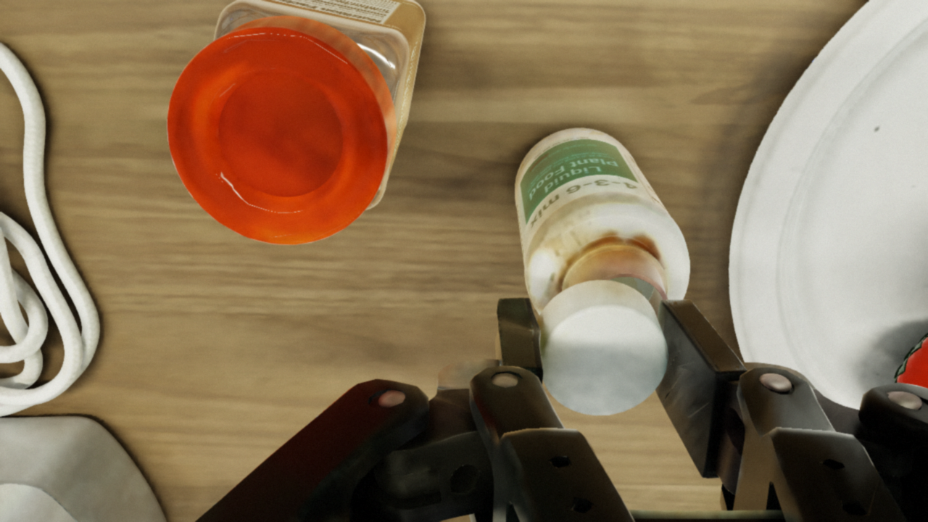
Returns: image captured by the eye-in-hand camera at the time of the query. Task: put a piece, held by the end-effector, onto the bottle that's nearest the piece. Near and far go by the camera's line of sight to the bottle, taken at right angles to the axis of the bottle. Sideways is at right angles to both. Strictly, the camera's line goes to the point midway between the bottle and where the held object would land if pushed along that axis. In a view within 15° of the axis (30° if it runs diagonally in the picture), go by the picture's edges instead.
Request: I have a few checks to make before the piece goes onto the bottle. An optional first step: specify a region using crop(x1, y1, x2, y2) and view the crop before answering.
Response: crop(410, 200, 700, 490)
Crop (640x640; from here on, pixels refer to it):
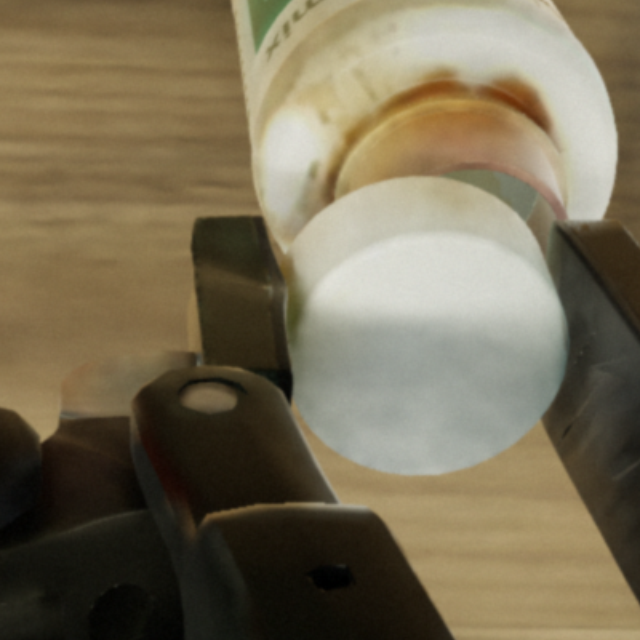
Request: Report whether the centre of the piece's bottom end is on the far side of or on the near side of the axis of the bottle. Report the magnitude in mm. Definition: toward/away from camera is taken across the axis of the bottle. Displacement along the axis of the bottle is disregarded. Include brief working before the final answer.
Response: Leading end at (408, 297), bottle at (468, 254)
Gap along the axis ≈ 13.2 mm
Pushed straight on, it lands at (390, 235)
Its miss has a component of 41.5 px to the near side
Scale that way ≈ 8.29 px/mm
Offset = 41.5 / 8.29 = 5.0 mm
Answer: Near side, 5.0 mm
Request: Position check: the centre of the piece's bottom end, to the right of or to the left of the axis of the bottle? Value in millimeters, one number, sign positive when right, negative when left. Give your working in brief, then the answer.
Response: Leading end at (408, 297), bottle at (468, 254)
Gap along the axis ≈ 13.2 mm
Pushed straight on, it lands at (390, 235)
Its miss has a component of 67.9 px left
Scale that way ≈ 9.56 px/mm
Offset = 67.9 / 9.56 = 7.1 mm
Answer: -7.1
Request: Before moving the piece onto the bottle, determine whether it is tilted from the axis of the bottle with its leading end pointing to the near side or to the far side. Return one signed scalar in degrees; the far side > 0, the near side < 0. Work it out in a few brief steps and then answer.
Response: If it were straight, the piece would be seen about 31° from end-on
It's seen about 32° from end-on
Its rear end leans 32 - 31 = 1° to the far side, so its leading end points to the near side
Answer: -1
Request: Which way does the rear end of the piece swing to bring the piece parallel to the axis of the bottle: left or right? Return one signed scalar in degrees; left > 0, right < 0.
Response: 1
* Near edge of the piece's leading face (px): (369, 181)
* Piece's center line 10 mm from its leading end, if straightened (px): (424, 351)
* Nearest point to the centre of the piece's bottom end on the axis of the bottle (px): (492, 317)
